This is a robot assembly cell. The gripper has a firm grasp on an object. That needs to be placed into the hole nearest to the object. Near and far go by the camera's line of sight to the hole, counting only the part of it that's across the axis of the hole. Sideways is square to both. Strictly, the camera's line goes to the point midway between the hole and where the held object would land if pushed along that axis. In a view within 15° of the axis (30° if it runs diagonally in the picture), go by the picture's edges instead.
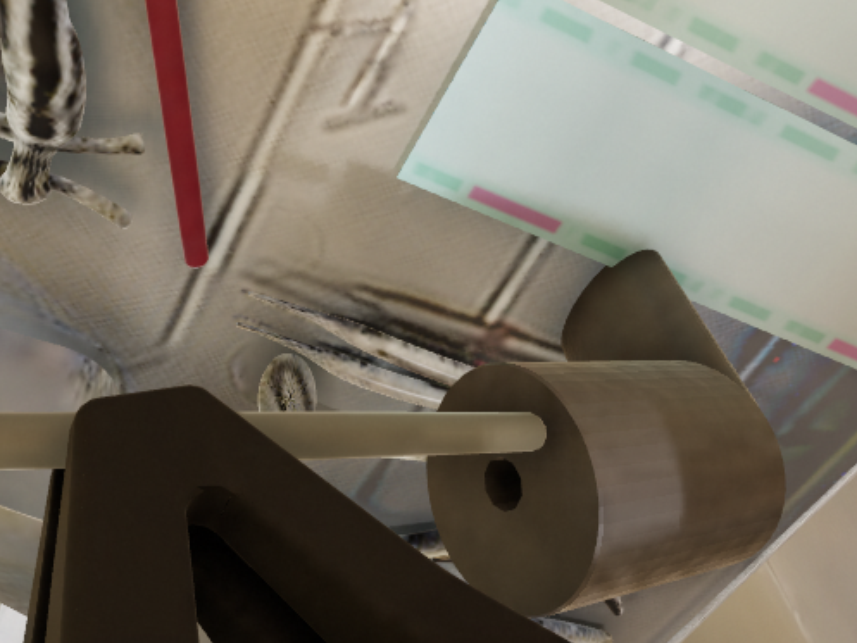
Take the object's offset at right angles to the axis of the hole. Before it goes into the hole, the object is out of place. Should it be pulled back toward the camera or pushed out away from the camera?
Pushed out

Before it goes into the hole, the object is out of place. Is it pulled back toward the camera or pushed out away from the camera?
Pulled back

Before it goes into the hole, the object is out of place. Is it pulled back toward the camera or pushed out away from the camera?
Pulled back

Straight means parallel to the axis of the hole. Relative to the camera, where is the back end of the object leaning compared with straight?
Away from the camera

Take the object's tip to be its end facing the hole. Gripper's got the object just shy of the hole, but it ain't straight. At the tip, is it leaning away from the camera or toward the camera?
Toward

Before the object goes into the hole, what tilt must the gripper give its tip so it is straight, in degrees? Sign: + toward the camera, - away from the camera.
-2°

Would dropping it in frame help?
Yes

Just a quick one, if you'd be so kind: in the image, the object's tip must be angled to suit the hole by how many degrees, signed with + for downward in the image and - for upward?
-3°
